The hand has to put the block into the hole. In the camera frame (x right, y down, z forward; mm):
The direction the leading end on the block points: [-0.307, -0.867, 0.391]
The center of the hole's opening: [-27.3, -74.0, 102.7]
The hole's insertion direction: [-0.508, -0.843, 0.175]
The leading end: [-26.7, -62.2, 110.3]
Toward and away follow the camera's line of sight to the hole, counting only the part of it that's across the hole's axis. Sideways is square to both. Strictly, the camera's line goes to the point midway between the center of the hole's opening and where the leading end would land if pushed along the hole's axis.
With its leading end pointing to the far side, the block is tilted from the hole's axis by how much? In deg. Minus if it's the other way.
14.6
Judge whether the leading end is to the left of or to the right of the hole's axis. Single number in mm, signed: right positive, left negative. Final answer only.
-6.8
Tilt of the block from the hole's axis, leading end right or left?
Right
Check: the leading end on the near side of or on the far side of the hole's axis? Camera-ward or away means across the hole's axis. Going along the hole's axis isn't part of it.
Far side
